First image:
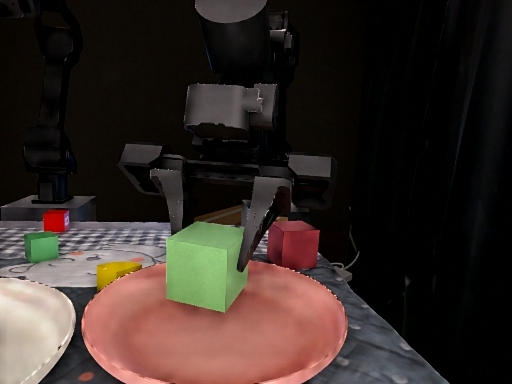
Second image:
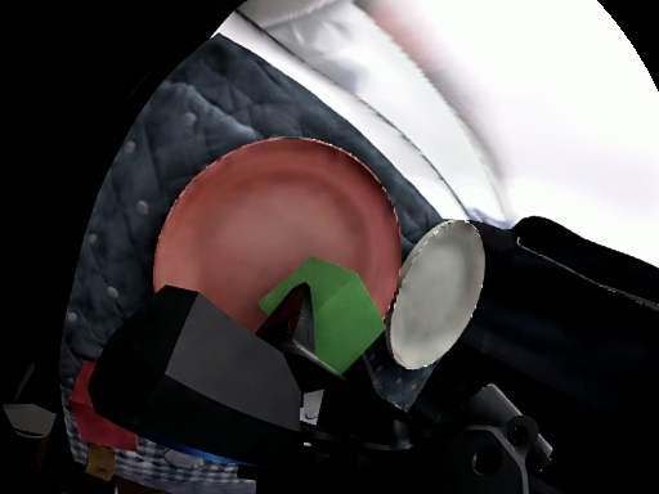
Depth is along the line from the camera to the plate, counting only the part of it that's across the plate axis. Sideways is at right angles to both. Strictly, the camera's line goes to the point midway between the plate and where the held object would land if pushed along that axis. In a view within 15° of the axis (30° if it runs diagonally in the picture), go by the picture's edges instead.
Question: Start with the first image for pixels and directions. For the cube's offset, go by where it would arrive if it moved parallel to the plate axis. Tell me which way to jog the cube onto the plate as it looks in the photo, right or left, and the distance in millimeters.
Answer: Right, 9 millimeters
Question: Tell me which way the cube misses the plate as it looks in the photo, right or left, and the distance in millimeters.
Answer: Left, 9 millimeters
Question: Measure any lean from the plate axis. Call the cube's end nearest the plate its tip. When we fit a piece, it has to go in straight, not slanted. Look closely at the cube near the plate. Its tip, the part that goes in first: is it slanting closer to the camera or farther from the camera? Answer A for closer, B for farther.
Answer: B
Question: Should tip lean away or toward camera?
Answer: toward
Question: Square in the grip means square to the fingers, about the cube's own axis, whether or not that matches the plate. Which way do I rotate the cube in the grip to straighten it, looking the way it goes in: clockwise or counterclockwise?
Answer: counterclockwise
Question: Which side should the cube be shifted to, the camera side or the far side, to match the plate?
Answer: The camera side, 12 mm.
